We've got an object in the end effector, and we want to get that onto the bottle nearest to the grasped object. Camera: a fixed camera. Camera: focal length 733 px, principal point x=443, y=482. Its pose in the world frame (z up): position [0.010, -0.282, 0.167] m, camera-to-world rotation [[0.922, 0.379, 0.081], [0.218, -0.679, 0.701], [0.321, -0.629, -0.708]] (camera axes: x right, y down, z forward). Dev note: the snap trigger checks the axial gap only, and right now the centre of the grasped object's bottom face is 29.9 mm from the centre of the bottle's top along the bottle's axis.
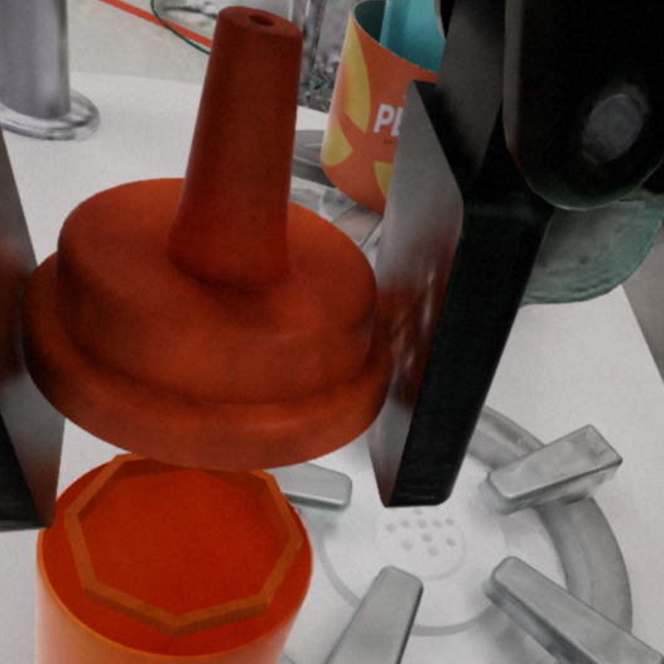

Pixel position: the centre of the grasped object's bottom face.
x=220, y=353
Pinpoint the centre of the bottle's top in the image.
x=190, y=524
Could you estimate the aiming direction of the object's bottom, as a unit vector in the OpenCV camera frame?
[-0.25, 0.68, 0.69]
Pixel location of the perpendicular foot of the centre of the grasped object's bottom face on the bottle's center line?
x=212, y=352
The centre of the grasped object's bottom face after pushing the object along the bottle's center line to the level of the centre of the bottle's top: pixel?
x=196, y=525
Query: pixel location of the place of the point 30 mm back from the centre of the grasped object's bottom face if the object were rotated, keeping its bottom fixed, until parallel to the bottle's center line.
x=263, y=45
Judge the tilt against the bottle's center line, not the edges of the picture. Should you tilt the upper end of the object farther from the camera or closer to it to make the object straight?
closer
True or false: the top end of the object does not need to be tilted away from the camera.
True
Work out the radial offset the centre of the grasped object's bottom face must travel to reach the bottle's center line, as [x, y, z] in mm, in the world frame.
[-0.7, -0.3, 0.0]
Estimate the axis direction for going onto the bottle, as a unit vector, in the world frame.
[0.00, 0.00, -1.00]
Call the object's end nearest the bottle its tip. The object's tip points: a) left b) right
b
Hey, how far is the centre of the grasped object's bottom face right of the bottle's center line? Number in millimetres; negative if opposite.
1
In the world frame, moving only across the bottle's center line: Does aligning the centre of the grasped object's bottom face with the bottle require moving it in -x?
Yes
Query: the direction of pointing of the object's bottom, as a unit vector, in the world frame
[0.08, -0.04, -1.00]
